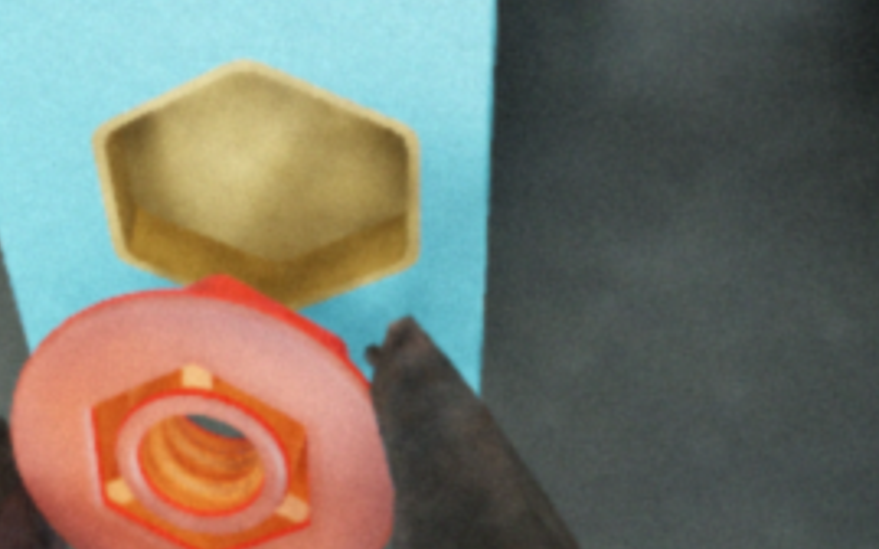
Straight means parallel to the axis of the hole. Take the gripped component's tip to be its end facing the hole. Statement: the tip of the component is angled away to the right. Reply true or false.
true
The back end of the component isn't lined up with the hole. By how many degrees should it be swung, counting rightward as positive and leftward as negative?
+7°
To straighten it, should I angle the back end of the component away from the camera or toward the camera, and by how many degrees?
Away from the camera, 13 degrees
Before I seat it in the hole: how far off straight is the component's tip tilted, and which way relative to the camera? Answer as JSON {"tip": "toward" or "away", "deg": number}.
{"tip": "away", "deg": 13}
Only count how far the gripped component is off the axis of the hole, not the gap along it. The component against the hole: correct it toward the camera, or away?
toward the camera
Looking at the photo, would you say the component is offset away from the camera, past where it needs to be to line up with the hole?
Yes
